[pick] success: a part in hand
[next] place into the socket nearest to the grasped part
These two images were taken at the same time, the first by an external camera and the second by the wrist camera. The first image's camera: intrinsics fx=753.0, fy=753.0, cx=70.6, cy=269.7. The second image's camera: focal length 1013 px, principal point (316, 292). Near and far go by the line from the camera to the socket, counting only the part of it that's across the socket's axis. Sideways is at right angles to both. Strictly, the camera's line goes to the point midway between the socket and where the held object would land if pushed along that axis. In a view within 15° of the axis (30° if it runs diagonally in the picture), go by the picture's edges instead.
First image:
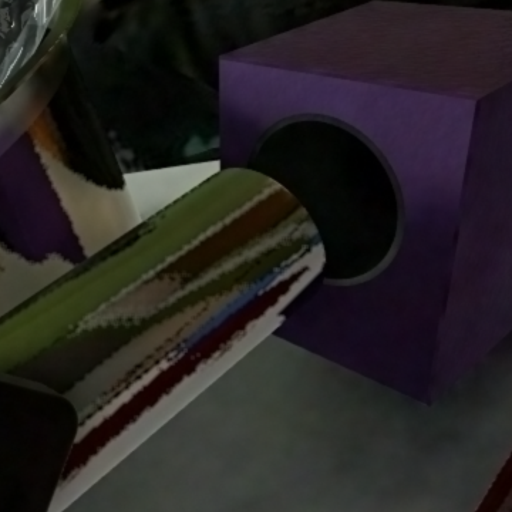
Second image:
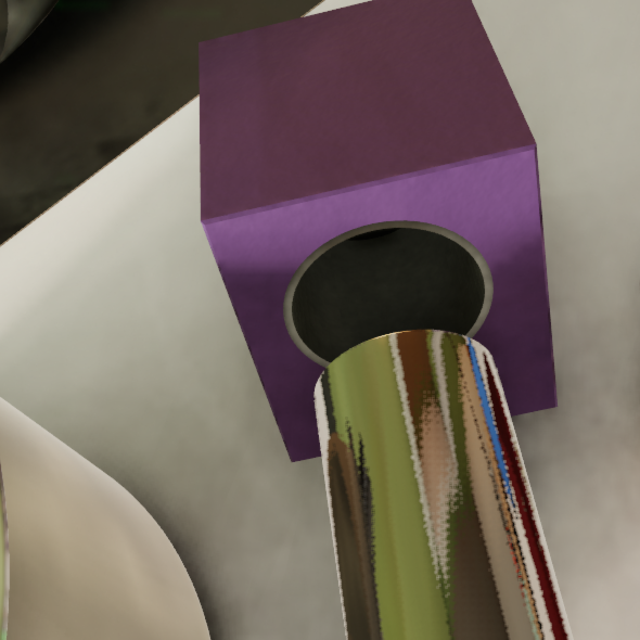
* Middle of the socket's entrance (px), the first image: (318, 202)
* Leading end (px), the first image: (259, 237)
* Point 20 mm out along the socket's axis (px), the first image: (252, 240)
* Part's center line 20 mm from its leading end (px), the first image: (183, 294)
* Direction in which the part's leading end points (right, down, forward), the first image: [0.75, -0.50, 0.45]
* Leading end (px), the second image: (405, 385)
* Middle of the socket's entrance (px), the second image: (388, 304)
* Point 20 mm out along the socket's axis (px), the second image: (407, 394)
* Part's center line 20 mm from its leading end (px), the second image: (429, 502)
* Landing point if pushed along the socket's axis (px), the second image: (388, 306)
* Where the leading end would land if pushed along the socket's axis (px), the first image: (317, 204)
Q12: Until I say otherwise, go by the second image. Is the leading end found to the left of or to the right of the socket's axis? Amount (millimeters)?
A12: 0.1 mm left
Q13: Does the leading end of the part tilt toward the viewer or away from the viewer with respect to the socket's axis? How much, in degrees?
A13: 8 degrees toward
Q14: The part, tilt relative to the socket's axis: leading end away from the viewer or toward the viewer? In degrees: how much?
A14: 8 degrees toward
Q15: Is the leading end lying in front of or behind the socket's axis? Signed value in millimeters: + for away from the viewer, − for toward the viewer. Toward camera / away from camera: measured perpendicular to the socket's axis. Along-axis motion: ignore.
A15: 0.4
